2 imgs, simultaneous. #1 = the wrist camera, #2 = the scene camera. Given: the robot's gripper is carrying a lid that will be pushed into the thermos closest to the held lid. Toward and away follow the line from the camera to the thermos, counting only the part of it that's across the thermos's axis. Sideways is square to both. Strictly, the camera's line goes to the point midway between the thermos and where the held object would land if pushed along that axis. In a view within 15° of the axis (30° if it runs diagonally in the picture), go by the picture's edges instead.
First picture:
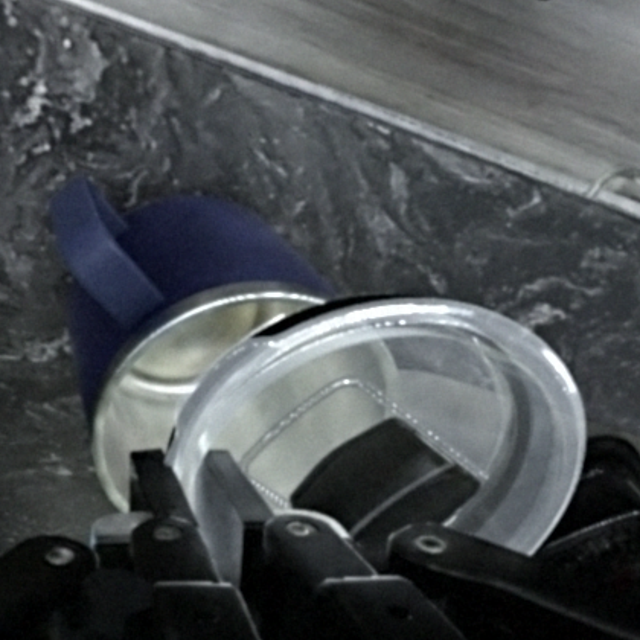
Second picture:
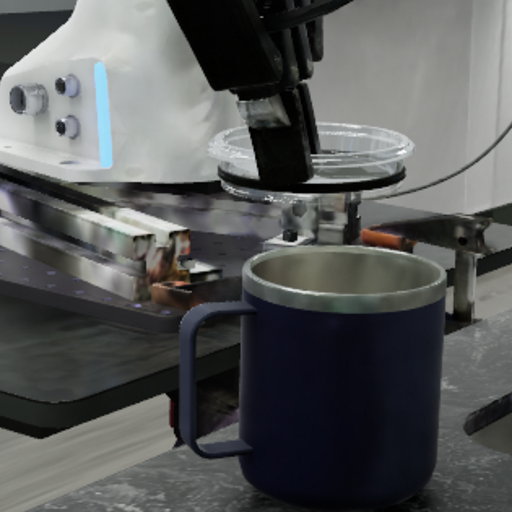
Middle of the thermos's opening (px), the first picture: [245, 434]
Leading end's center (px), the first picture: [331, 444]
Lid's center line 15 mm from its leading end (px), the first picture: [357, 481]
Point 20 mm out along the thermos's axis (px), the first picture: [267, 476]
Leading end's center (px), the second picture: [312, 187]
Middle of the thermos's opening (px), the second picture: [345, 268]
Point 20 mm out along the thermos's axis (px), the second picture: [347, 224]
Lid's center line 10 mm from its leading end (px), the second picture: [312, 165]
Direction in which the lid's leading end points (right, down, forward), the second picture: [-0.03, 0.97, 0.25]
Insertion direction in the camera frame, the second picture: [-0.06, 0.97, 0.24]
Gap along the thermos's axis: 32.9 mm
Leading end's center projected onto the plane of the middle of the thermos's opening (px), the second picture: [309, 259]
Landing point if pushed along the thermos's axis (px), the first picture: [284, 377]
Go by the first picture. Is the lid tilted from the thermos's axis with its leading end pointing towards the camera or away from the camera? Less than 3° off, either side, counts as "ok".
ok
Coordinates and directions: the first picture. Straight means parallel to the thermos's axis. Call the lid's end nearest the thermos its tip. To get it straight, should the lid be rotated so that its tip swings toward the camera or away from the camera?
Toward the camera
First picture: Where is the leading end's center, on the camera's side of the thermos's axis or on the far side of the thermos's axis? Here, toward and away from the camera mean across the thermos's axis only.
Camera's side
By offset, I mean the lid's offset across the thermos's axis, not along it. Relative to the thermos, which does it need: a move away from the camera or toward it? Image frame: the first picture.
away
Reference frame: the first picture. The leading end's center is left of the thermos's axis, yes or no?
No
